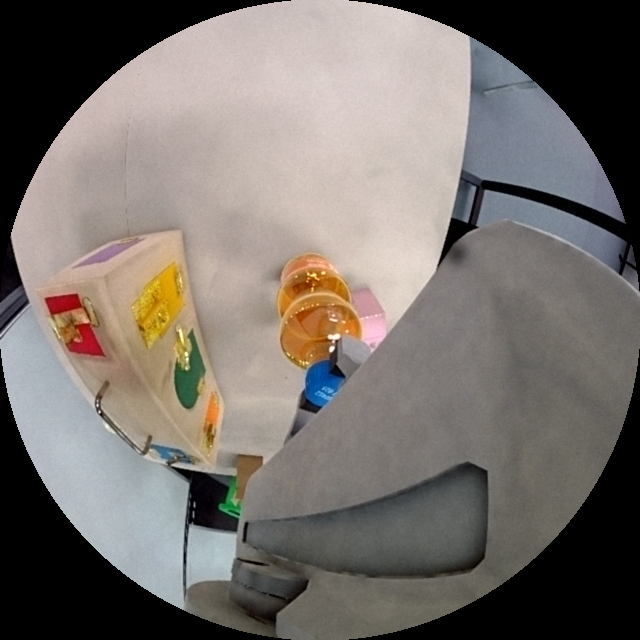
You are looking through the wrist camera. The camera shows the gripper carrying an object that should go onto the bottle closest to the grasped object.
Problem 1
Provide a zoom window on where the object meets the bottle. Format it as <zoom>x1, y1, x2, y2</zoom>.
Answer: <zoom>280, 320, 380, 420</zoom>
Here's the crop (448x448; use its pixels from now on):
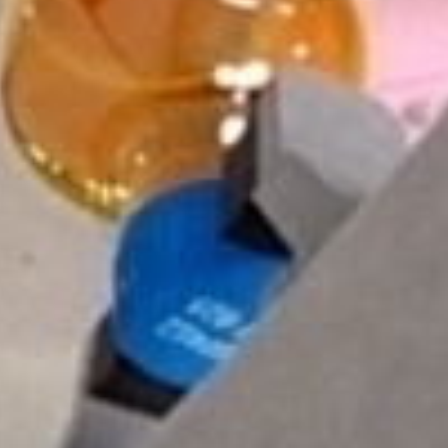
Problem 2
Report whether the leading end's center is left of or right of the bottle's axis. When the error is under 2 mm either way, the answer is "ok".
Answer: ok
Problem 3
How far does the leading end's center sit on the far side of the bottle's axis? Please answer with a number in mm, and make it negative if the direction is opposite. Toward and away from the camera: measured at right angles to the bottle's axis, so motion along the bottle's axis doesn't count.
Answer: 0.2
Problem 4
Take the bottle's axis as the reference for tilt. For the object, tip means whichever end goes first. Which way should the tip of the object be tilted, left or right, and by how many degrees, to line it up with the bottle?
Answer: Left, 6 degrees
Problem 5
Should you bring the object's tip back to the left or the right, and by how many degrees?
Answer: The left, 6°
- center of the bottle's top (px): [215, 223]
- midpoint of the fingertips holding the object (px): [229, 222]
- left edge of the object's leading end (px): [117, 260]
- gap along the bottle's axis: 4.4 mm
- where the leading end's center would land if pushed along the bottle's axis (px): [217, 224]
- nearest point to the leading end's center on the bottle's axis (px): [220, 247]
